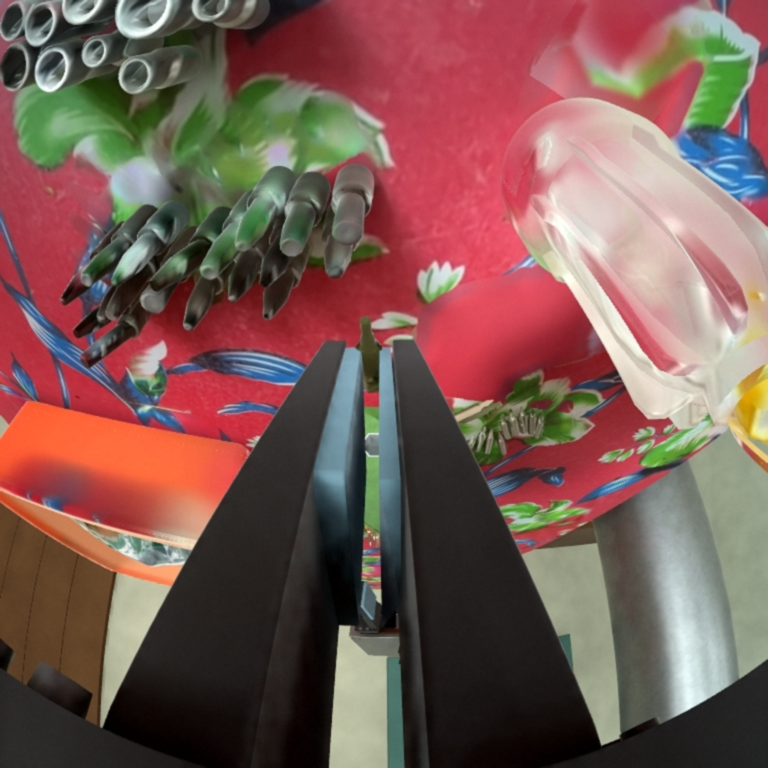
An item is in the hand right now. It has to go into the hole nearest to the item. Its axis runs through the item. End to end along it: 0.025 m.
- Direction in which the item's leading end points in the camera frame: [0.03, 0.42, 0.90]

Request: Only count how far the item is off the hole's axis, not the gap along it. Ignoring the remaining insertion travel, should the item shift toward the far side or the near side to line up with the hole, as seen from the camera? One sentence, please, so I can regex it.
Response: It should shift toward the far side.
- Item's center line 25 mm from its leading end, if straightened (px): (364, 318)
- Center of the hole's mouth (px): (376, 444)
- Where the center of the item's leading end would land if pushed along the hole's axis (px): (383, 453)
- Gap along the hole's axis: 56.1 mm
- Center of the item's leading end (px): (373, 385)
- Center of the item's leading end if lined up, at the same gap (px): (363, 373)
